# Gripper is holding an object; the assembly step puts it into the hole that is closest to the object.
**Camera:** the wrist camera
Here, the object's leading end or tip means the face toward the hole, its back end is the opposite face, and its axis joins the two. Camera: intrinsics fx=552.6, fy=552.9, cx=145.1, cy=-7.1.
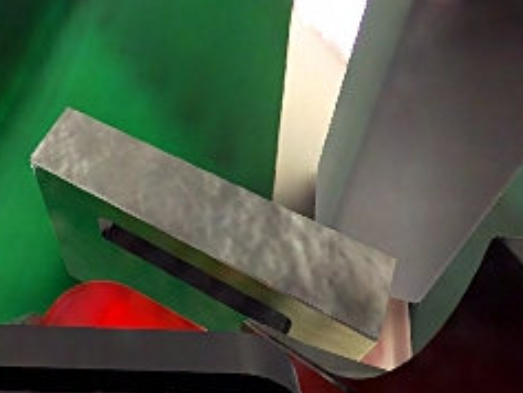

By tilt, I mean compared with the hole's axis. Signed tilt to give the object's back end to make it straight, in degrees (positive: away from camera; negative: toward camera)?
+12°
